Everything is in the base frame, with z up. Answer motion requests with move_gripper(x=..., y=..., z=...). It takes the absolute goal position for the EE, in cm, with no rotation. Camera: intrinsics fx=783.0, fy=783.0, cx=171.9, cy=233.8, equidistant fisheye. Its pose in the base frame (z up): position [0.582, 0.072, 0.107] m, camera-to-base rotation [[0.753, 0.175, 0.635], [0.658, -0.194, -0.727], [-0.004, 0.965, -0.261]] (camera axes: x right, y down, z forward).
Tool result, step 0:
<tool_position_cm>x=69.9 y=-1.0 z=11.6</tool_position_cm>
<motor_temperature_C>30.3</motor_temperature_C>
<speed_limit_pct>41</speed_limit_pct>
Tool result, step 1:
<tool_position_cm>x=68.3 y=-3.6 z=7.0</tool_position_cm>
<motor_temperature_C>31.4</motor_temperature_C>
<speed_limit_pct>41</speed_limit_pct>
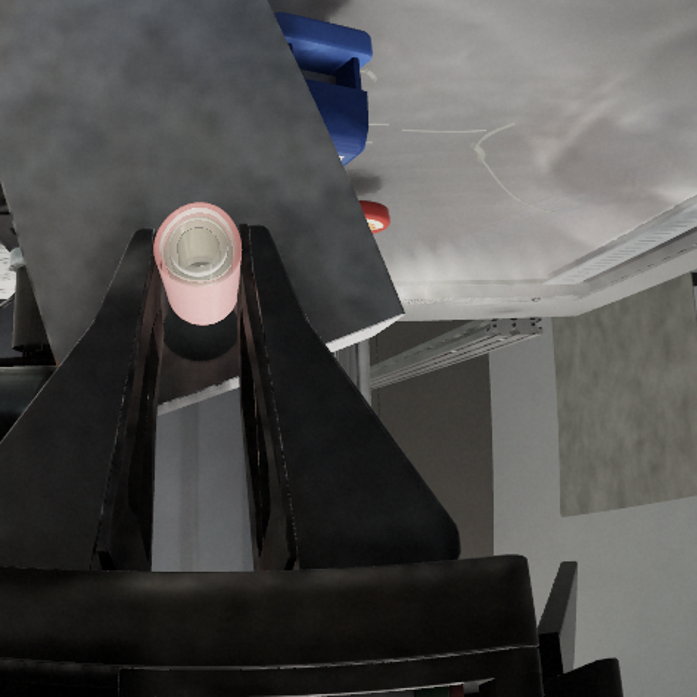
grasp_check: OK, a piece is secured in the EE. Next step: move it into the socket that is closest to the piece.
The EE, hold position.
move_gripper(x=68.3, y=-3.6, z=7.0)
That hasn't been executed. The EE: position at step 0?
x=69.9 y=-1.0 z=11.6
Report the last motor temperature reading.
31.4 C
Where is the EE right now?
x=68.3 y=-3.6 z=7.0
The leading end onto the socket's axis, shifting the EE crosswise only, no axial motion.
move_gripper(x=68.3, y=-3.6, z=7.6)
